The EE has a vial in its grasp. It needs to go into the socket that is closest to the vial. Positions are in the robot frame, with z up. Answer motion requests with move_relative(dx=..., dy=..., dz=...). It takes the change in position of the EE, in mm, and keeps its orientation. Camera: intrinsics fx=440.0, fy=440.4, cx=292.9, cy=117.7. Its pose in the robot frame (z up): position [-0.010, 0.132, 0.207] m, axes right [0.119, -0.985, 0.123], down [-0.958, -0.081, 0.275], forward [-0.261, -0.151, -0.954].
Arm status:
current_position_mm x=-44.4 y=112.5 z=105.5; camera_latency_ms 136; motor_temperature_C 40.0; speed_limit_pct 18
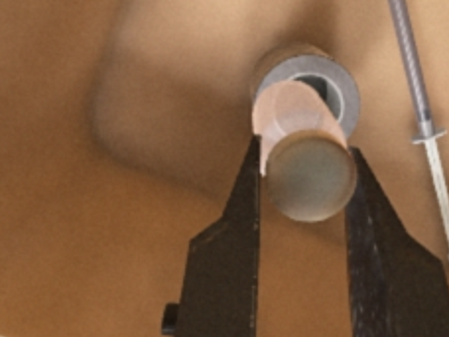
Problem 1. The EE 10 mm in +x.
move_relative(dx=10.0, dy=0.0, dz=0.0)
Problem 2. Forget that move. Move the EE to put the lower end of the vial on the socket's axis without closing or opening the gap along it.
move_relative(dx=-4.0, dy=-11.0, dz=0.0)
